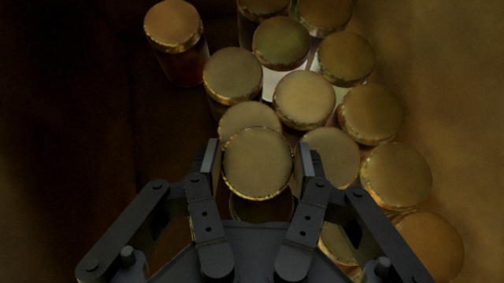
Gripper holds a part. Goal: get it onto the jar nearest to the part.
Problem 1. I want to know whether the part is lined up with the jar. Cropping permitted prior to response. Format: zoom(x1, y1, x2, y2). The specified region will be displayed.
zoom(160, 70, 340, 250)
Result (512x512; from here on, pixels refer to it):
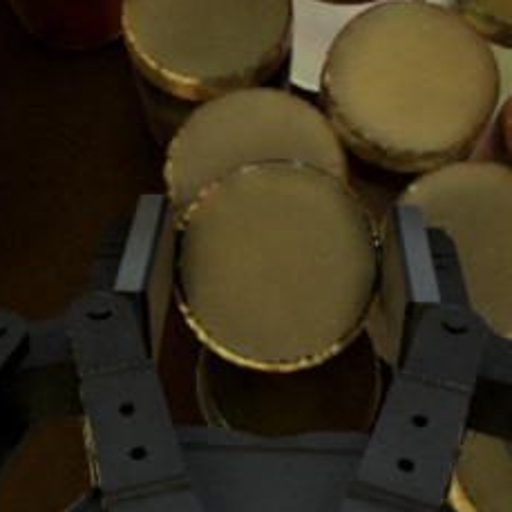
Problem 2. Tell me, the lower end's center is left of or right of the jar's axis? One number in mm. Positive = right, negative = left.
-3.7
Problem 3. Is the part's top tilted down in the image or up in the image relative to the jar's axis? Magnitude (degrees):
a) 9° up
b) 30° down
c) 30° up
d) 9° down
d
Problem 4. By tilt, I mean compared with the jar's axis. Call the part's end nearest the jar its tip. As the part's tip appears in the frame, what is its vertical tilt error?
Tip tilted up
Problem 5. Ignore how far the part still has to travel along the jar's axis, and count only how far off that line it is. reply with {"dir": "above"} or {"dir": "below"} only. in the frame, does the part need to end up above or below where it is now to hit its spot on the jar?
{"dir": "below"}
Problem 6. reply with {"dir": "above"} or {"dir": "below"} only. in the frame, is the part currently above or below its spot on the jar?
{"dir": "above"}
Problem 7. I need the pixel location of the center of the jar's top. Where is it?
[291, 366]
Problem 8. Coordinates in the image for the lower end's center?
[277, 265]
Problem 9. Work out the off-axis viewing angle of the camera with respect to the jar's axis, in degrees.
8°
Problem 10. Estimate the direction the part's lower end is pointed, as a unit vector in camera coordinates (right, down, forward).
[0.01, 0.16, 0.99]
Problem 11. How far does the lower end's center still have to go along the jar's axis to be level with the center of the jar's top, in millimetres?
Hard to tell from nearly end-on: about 0 to 19 mm. A look from the side would settle it.
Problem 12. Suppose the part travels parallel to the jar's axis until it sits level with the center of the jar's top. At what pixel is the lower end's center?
[276, 279]
